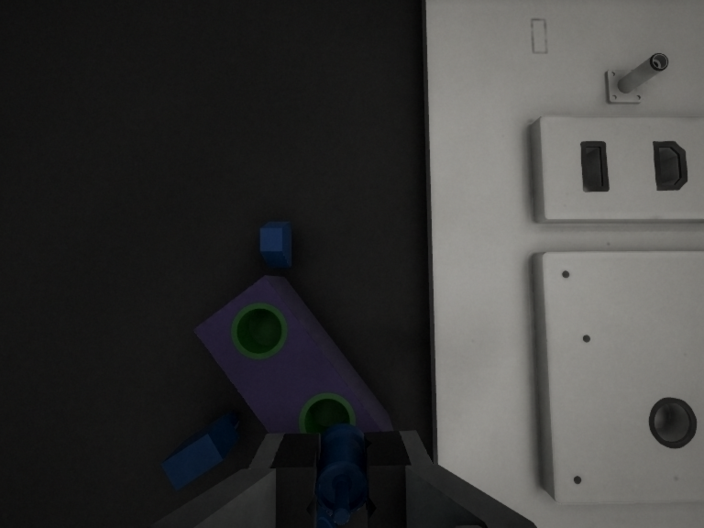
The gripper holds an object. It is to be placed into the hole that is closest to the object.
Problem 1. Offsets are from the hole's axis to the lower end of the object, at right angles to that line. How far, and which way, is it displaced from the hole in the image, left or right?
5.8 mm right
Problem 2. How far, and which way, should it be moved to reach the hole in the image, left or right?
5.8 mm left
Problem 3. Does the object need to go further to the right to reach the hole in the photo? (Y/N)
N
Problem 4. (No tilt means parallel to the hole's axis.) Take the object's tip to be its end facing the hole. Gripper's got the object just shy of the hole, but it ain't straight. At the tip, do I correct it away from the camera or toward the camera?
Away
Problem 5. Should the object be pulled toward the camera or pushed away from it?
pushed
